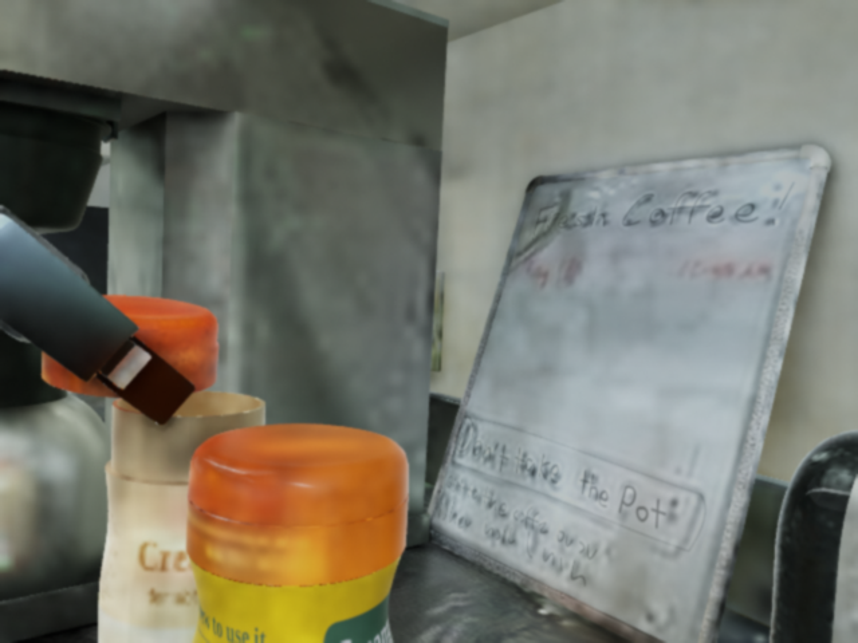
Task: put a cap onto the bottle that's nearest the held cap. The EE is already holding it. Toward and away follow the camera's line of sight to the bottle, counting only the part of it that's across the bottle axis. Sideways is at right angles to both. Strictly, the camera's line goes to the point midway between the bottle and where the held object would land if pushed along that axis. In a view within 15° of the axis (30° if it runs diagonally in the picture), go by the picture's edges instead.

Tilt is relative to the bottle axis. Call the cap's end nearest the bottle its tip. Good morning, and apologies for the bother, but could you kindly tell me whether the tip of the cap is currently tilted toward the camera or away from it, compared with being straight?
Away
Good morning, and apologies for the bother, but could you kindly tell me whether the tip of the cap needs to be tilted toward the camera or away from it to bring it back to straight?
Toward
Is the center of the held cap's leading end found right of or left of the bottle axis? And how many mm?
26 mm left
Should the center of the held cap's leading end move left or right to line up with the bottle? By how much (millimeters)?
26 mm right
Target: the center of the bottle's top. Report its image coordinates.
(191, 402)
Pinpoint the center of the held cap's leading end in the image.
(132, 375)
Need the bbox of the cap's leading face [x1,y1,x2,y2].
[41, 357, 215, 398]
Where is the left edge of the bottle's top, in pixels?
(111, 403)
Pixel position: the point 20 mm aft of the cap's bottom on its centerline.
(135, 334)
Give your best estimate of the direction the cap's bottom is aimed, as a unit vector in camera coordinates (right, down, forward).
[-0.12, 0.98, 0.15]
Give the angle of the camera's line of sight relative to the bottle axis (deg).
79.5
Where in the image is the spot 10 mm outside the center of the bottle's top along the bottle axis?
(192, 381)
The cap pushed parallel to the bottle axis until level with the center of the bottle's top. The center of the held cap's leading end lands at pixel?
(131, 402)
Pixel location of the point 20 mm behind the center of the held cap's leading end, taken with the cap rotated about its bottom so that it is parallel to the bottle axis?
(133, 333)
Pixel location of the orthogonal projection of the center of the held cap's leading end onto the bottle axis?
(192, 376)
